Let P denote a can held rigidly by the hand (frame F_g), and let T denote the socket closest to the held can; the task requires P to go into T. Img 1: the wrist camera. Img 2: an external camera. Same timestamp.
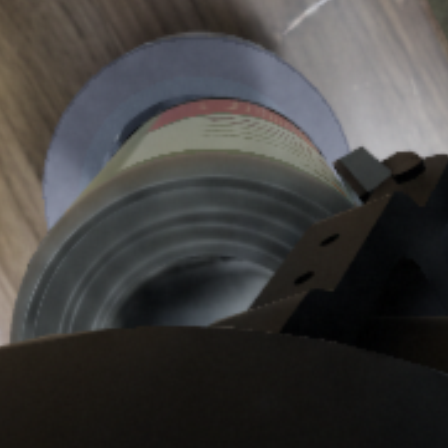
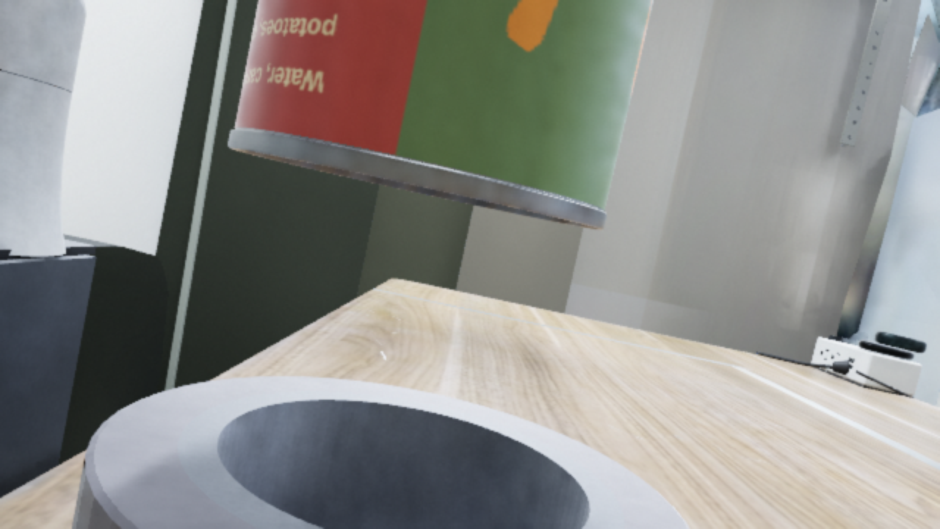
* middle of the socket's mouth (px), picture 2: (409, 459)
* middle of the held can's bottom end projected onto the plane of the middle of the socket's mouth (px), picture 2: (366, 453)
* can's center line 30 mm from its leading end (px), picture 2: (455, 23)
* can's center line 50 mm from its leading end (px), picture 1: (215, 270)
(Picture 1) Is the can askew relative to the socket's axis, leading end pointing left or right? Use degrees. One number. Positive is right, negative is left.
1.1
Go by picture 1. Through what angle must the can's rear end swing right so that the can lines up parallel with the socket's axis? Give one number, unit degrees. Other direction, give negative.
1.1
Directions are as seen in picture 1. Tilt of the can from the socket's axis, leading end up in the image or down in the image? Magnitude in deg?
down, 1.2°
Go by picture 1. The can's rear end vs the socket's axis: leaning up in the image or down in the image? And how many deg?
up, 1.2°
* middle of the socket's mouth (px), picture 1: (198, 196)
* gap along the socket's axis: 48.8 mm
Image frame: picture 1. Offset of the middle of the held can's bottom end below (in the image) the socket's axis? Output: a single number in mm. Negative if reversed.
-5.2
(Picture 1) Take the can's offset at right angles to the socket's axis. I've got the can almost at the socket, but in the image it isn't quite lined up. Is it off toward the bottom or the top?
top
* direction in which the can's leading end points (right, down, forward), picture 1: [0.04, -0.21, 0.98]
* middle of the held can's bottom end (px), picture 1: (218, 217)
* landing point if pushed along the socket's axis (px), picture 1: (216, 181)
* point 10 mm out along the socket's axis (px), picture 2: (419, 406)
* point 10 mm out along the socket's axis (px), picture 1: (198, 203)
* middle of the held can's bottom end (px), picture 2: (420, 191)
